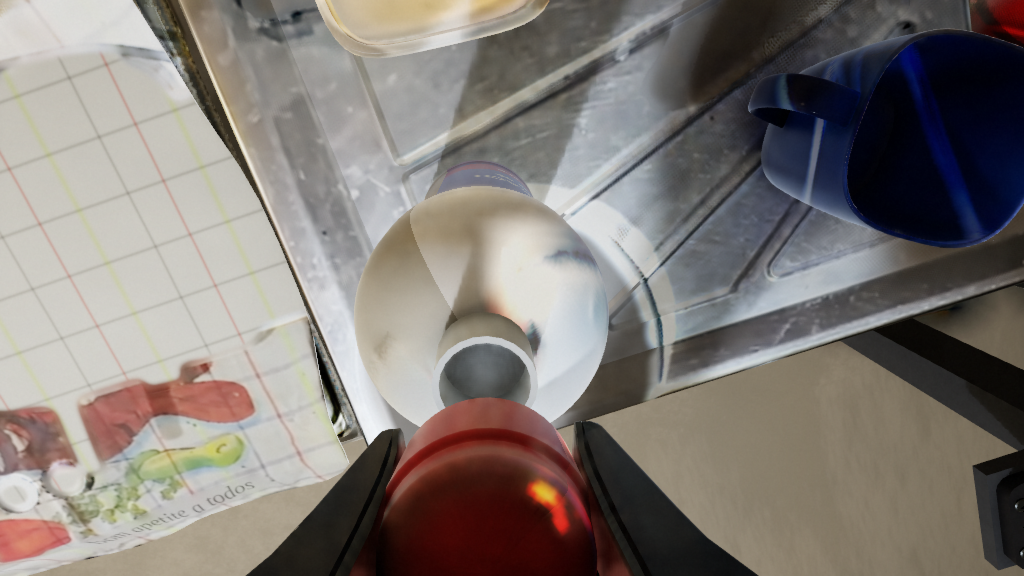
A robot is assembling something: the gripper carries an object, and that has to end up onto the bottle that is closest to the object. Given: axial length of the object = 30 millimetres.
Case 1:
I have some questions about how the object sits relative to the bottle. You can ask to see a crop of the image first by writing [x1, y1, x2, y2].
[290, 176, 690, 576]
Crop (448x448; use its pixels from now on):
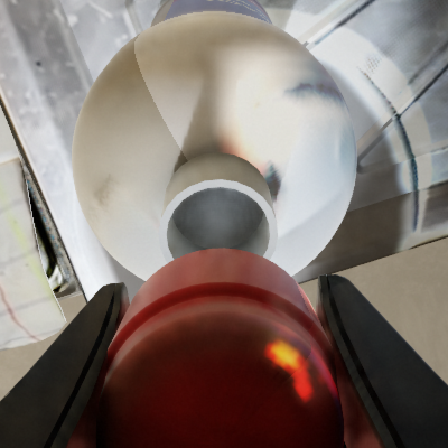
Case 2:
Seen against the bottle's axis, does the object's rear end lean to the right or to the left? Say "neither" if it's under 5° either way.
neither
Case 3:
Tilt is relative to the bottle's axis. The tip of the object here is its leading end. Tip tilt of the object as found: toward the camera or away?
As found, the tip is tilted 15.0° away from the camera.
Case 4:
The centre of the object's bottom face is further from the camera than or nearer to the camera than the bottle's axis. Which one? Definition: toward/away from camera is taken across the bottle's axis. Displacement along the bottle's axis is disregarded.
further
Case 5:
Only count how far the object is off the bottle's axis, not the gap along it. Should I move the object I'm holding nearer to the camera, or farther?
I should move it nearer.
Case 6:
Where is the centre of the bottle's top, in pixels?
[218, 235]
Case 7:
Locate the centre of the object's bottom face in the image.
[220, 343]
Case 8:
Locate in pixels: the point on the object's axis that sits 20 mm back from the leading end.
[220, 402]
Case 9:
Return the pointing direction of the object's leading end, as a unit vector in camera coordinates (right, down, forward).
[-0.04, -0.01, 1.00]
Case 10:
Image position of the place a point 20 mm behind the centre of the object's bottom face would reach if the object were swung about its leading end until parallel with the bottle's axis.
[223, 444]
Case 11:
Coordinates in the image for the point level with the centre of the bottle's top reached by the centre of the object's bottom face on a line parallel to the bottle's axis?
[218, 244]
